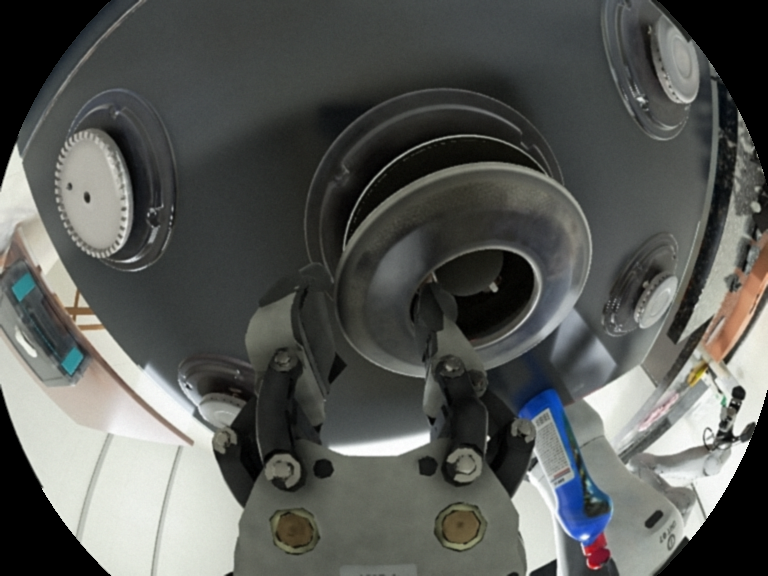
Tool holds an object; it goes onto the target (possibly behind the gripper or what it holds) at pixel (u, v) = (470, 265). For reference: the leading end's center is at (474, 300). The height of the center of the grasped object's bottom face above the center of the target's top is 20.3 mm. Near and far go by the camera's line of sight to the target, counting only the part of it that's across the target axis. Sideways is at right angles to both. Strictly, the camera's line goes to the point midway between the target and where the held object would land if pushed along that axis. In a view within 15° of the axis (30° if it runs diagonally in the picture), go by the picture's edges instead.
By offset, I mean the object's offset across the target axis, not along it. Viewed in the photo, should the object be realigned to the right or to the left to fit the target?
Right
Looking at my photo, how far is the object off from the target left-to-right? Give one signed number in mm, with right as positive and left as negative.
-8 mm
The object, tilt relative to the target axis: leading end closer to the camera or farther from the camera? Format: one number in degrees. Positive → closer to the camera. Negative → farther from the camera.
4.3
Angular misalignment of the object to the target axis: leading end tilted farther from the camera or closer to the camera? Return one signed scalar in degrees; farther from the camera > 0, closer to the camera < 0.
-4.3
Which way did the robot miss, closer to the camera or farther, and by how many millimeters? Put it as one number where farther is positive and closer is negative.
+4 mm
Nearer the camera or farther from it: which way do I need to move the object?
Nearer the camera.
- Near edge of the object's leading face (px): (397, 190)
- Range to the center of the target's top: 15.0 cm
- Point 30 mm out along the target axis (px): (491, 298)
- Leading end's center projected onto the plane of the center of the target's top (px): (462, 278)
